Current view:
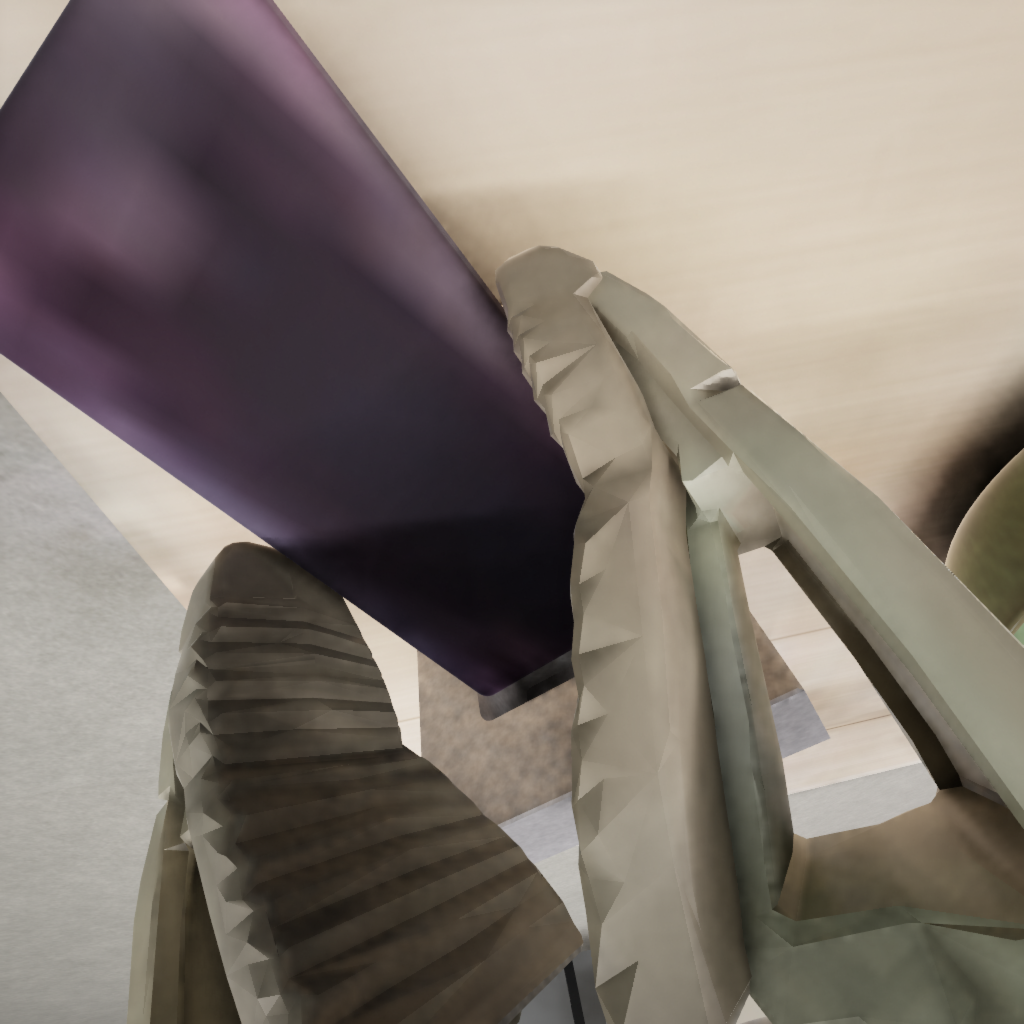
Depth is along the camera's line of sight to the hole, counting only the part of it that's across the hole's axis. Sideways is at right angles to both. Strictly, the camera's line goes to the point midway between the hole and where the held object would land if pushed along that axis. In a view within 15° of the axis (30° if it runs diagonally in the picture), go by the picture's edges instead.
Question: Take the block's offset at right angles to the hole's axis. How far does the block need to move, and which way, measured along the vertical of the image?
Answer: 7.0 mm toward the bottom

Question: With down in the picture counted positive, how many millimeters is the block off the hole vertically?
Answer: -7.0 mm

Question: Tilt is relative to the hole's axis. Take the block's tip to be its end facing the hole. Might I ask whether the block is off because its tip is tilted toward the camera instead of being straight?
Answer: Yes

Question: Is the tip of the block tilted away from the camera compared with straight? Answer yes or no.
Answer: no

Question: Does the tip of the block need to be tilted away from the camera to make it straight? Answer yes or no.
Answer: yes

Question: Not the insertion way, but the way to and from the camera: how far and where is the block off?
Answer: 7.6 mm too close to the camera

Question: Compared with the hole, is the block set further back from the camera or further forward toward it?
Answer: Further forward

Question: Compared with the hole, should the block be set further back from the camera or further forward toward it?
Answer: Further back
